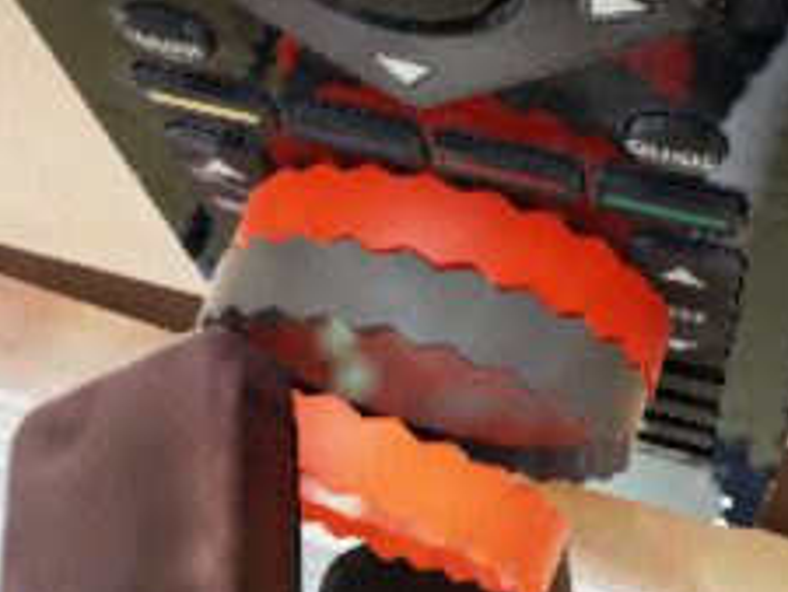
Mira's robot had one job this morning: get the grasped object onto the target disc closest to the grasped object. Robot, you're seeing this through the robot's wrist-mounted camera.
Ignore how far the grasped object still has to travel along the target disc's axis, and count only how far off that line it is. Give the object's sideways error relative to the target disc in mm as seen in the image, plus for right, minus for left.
-2.1 mm

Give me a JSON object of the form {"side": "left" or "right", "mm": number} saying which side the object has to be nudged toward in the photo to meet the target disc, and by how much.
{"side": "right", "mm": 2.1}

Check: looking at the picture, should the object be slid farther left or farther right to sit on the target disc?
Farther right

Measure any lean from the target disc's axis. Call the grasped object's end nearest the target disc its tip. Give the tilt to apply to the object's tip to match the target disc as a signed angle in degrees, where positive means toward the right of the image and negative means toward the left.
-4°

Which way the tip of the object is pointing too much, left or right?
It points too much to the right.

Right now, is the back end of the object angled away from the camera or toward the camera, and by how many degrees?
Away from the camera, 4 degrees

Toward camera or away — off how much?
4.9 mm away from the camera.
